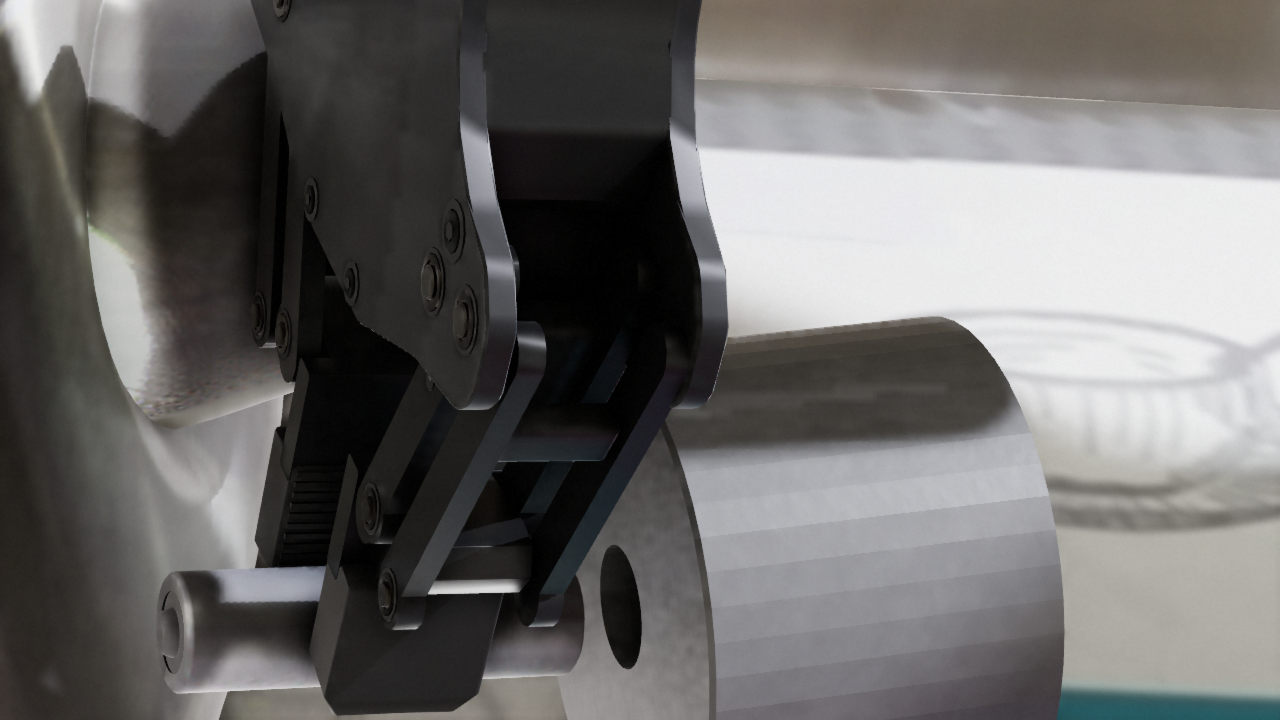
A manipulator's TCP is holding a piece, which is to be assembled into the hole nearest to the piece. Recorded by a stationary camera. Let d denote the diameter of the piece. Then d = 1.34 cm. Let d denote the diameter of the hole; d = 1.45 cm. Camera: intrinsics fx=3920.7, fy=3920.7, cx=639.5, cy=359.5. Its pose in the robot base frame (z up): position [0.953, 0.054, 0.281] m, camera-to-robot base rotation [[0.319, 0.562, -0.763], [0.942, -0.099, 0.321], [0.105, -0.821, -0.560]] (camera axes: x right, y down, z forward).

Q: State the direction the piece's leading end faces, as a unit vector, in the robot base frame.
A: [-0.01, 0.99, -0.11]
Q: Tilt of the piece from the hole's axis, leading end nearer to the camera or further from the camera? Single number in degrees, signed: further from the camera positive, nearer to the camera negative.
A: 5
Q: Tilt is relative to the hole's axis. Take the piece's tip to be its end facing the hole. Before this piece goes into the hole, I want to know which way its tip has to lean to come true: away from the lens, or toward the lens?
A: Toward the lens
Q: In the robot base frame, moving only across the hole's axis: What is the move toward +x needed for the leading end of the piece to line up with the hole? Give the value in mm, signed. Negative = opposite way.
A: 0
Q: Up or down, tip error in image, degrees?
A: Down 4°
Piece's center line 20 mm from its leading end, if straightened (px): (397, 637)
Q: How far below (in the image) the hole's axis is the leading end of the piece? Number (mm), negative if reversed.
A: 0
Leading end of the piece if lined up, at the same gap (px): (563, 614)
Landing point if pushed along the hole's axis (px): (621, 609)
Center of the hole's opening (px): (620, 607)
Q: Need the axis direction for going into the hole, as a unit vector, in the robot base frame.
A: [0.00, 1.00, 0.00]
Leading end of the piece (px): (564, 616)
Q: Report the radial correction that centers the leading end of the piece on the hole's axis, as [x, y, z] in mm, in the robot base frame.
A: [-0.4, 0.0, 0.0]
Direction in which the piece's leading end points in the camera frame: [0.92, -0.01, 0.39]
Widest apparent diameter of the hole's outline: 126 px
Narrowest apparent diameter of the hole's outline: 39 px
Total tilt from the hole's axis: 7°
